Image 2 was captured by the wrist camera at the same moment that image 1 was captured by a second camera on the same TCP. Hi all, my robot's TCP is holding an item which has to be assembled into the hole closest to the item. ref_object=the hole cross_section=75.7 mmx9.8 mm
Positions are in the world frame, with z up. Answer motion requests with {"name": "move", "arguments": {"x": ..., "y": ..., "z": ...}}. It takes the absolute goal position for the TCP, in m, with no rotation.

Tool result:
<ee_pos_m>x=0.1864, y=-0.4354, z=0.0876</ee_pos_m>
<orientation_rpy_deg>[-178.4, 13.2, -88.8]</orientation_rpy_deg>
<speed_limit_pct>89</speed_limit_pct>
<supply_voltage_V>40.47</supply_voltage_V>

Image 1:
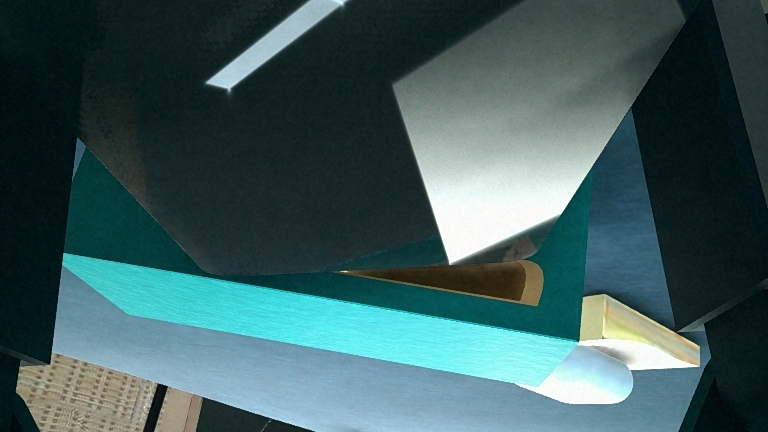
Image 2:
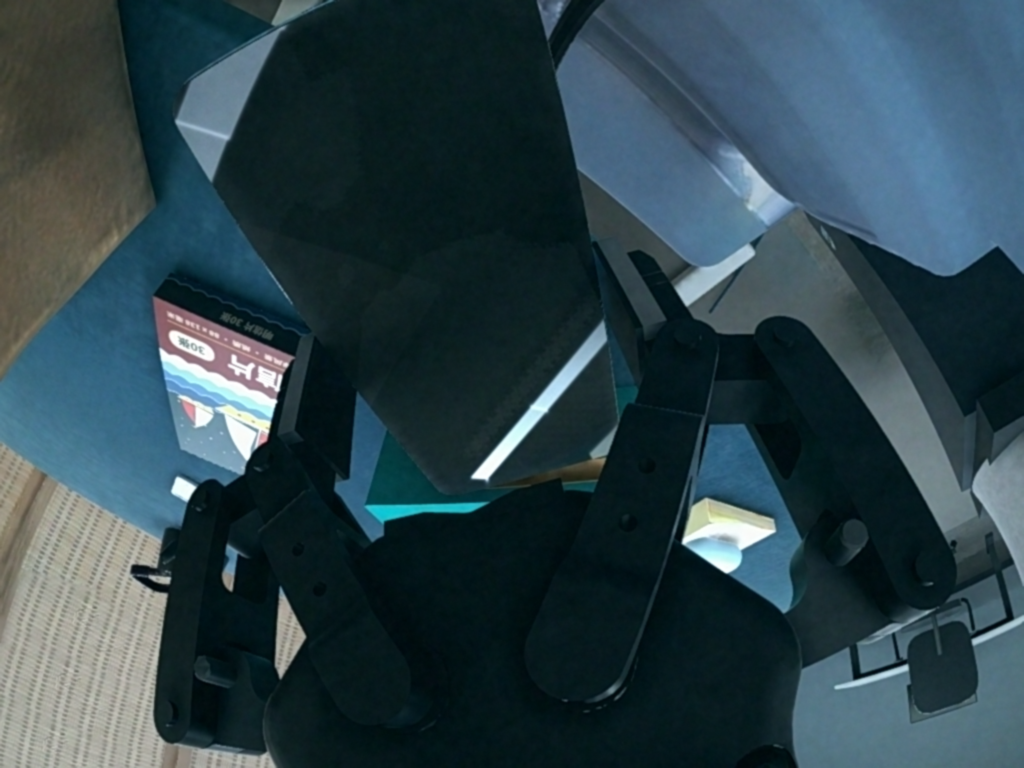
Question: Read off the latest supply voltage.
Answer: 40.47 V
